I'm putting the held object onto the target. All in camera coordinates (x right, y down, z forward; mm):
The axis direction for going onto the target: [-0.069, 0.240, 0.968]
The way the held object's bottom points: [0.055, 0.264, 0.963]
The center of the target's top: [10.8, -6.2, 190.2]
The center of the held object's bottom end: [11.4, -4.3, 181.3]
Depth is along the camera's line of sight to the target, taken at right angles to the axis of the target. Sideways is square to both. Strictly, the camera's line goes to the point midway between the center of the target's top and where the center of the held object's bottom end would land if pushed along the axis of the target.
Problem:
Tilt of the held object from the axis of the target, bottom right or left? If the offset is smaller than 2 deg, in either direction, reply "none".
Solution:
right
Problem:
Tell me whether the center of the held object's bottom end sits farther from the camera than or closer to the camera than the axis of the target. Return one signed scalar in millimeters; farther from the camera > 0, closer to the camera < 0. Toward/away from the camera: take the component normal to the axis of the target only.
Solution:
-3.6
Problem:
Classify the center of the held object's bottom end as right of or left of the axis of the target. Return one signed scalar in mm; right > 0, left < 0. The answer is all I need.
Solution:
1.8
